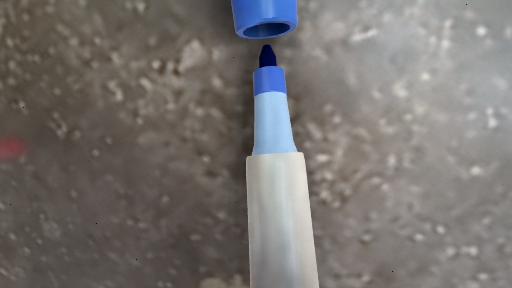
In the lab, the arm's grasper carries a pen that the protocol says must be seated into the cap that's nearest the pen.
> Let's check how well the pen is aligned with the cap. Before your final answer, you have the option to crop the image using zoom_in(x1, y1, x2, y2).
zoom_in(180, 0, 350, 170)
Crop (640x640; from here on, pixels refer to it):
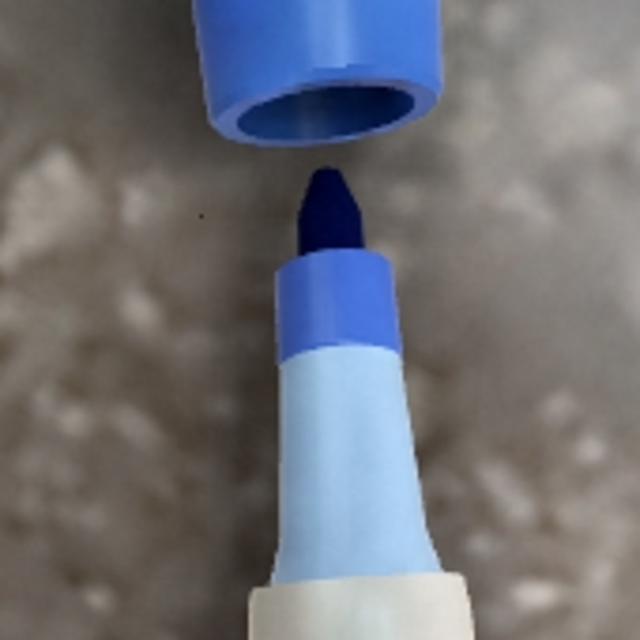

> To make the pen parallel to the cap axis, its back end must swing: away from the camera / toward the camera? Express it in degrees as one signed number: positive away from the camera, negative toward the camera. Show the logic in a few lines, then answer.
If it were straight, the pen would be seen about 78° from end-on
It's seen about 62° from end-on
Its back end leans 78 - 62 = 16° toward the camera, so its leading end points away from the camera
Answer: 16

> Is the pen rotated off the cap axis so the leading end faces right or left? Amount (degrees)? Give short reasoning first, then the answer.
Leading end at (325, 170)
30 mm back along its center line: (359, 626)
If it were straight, that would be at (364, 610)
The difference has a component of 5.5 px left
At about 14.97 px/mm, that's 5.5 / 14.97 = 0.4 mm
Its back end leans asin(0.4 / 30) = 1° that way, so its leading end points right
Answer: right, 1°

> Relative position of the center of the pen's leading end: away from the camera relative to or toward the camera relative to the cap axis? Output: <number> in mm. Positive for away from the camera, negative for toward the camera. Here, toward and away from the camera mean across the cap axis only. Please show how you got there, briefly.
Leading end at (325, 170), cap at (325, 115)
Gap along the axis ≈ 2.9 mm
Pushed straight in, it lands at (321, 123)
Its miss has a component of 7.6 px away from the camera
Scale that way ≈ 4.34 px/mm
Offset = 7.6 / 4.34 = 1.8 mm
Answer: 1.8
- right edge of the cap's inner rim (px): (416, 104)
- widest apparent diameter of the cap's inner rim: 179 px
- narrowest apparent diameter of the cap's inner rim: 50 px
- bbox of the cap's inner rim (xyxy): [237, 85, 415, 140]
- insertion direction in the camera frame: [-0.10, -0.98, -0.17]
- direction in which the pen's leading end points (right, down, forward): [-0.07, -0.99, 0.11]
